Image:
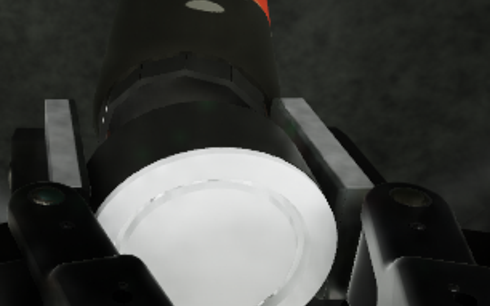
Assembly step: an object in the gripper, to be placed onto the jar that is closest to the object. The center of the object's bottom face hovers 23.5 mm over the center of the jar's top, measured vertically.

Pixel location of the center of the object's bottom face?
(188, 198)

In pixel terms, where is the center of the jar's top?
(183, 145)

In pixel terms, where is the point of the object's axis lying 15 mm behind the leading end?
(206, 251)

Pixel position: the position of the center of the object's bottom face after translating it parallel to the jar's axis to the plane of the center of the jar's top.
(191, 131)

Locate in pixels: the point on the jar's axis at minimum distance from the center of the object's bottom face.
(179, 212)

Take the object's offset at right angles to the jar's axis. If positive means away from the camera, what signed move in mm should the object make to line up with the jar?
+3 mm

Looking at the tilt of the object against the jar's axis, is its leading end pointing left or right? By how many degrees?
left, 12.3°

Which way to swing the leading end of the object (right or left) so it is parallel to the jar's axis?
right
